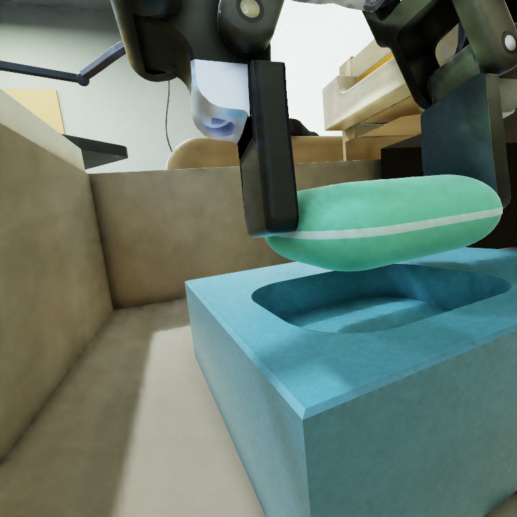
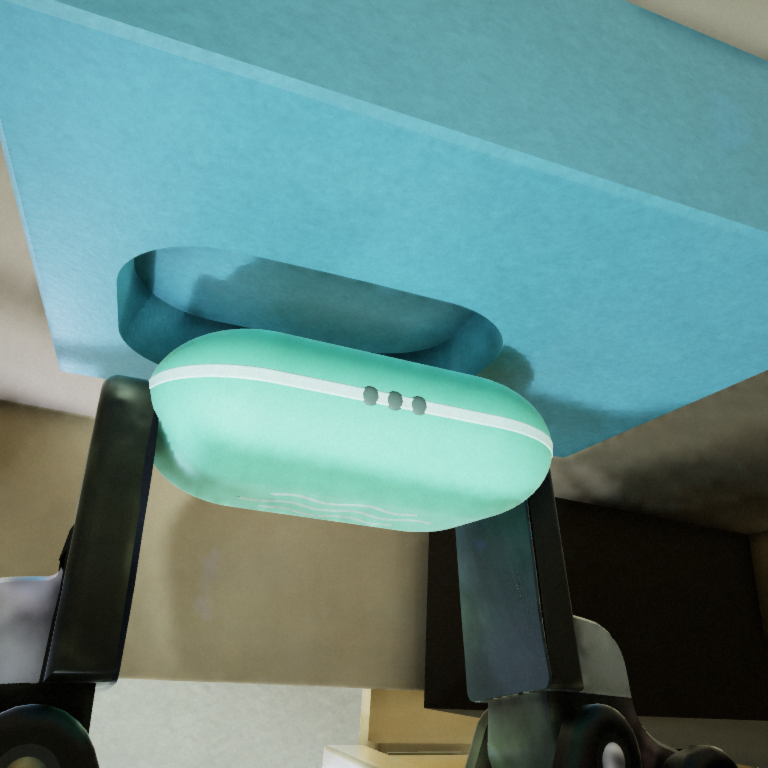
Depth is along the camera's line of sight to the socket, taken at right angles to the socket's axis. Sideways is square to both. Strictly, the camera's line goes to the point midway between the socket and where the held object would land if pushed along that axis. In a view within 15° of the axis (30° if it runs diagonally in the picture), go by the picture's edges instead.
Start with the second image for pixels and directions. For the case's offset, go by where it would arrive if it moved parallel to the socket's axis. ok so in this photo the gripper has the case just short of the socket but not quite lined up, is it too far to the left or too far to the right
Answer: too far to the right
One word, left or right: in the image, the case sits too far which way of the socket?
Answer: right
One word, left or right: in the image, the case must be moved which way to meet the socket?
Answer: left
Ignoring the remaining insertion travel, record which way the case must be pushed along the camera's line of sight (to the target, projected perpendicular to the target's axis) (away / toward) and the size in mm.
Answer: Away, 3 mm
